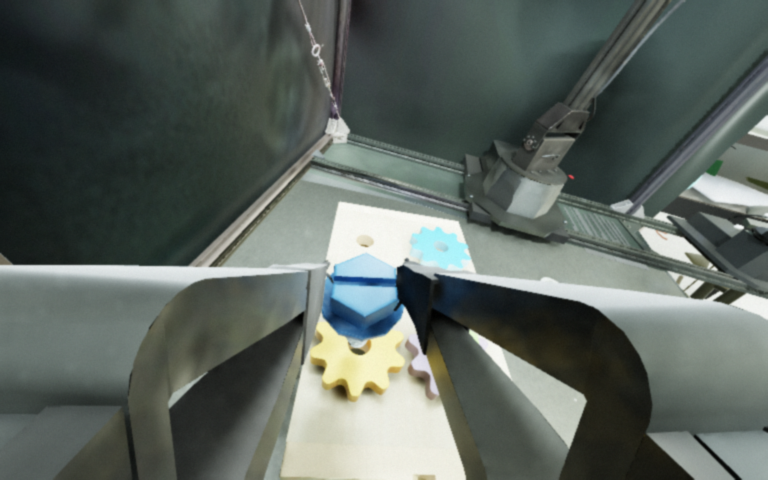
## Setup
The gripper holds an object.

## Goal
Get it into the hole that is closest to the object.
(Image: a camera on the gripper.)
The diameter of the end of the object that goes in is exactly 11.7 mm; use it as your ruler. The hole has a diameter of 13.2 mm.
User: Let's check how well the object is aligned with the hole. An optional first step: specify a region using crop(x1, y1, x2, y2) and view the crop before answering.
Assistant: crop(300, 270, 420, 390)
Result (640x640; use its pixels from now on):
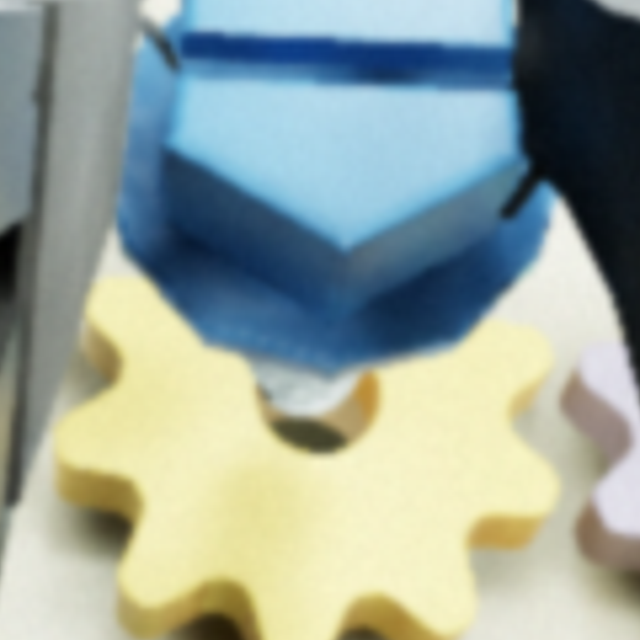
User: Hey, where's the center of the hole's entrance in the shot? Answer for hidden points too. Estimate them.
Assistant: (318, 391)
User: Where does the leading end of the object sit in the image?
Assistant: (307, 363)
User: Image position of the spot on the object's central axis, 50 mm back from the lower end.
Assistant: (346, 121)
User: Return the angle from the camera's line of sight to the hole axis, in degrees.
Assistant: 27 degrees
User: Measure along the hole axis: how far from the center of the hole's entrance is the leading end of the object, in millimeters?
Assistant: 13.0 mm
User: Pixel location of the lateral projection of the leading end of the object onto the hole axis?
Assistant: (336, 330)
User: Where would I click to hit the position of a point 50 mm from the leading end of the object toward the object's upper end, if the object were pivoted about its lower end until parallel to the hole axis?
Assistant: (395, 42)
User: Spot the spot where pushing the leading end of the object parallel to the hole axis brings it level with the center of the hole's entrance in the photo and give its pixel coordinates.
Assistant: (290, 423)
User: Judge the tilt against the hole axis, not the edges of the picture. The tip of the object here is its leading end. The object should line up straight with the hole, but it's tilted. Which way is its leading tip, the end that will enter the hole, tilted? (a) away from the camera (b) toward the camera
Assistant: a
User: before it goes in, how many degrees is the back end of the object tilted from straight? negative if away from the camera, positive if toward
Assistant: +9°
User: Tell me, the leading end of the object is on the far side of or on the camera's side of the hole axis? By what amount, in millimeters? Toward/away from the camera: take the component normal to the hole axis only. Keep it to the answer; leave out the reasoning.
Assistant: Camera's side, 4.3 mm
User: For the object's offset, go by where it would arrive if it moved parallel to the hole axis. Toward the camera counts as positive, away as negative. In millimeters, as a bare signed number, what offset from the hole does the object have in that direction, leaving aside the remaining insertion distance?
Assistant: 4.3
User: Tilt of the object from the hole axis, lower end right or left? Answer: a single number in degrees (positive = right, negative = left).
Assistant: 2
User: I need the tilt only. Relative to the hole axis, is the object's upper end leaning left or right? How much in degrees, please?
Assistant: Left, 2 degrees
